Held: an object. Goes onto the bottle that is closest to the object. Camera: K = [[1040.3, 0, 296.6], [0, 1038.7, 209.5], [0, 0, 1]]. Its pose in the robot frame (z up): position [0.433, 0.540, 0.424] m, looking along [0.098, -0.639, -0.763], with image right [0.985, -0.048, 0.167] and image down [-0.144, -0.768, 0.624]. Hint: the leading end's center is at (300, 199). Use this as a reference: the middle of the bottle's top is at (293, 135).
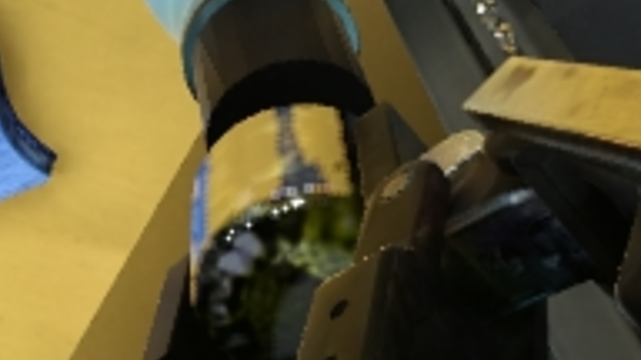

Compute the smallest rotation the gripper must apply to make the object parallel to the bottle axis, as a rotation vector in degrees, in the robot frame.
[7, 6, 0]
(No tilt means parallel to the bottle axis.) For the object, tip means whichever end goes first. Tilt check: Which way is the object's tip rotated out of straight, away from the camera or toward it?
The tip is rotated 7° away from the camera.
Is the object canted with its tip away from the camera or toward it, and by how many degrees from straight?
Tip away from the camera, 7°
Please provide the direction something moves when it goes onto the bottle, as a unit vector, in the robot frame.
[0.00, 0.00, -1.00]
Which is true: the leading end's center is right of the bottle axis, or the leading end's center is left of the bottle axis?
left
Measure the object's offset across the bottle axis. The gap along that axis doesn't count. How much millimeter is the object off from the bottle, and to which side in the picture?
2 mm to the left
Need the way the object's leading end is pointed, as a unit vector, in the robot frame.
[0.10, -0.11, -0.99]
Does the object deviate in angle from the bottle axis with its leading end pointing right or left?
right
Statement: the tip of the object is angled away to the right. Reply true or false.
true
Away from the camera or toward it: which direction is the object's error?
Away from the camera.
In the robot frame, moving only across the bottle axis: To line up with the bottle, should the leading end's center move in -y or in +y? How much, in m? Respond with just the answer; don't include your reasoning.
+y, 0.004 m
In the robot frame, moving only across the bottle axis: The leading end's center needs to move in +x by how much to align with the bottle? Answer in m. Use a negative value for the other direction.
0.001
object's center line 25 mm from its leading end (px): (311, 282)
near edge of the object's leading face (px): (275, 106)
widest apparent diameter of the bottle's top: 178 px
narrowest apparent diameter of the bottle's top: 142 px
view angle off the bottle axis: 36°
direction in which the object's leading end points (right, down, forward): [-0.07, -0.54, 0.84]
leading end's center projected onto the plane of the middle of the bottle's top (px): (288, 154)
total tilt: 9°
